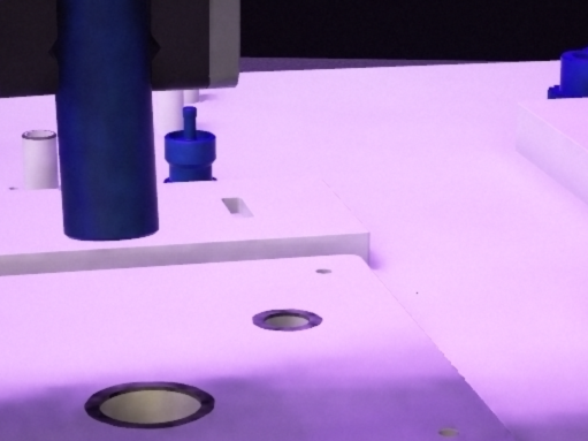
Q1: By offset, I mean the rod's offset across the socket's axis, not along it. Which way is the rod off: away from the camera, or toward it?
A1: away

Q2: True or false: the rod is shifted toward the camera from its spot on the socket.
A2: False

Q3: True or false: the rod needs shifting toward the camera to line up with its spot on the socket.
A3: True

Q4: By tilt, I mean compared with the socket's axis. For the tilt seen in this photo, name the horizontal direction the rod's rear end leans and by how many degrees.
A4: Left, 2°

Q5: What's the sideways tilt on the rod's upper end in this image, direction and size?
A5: Left, 2°

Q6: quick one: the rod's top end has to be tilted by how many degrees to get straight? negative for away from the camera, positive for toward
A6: +7°

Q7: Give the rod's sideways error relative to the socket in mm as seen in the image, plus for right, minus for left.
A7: -5.5 mm
